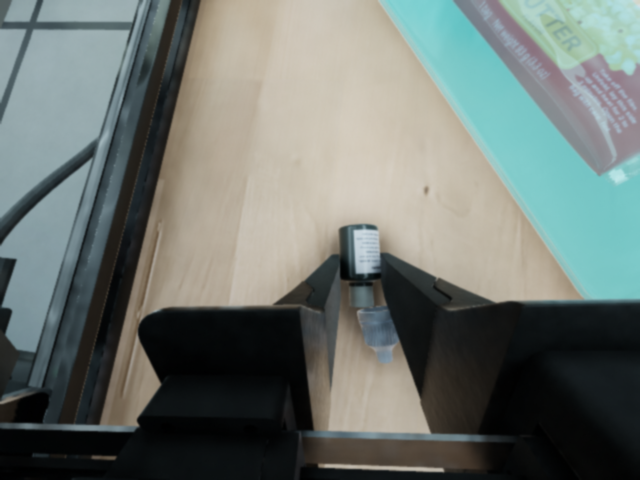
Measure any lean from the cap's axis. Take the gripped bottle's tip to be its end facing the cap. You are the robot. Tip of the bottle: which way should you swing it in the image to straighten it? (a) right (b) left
a
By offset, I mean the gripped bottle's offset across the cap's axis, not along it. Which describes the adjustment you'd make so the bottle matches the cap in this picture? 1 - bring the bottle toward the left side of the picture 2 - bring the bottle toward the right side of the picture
2
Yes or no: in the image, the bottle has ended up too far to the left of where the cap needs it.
Yes
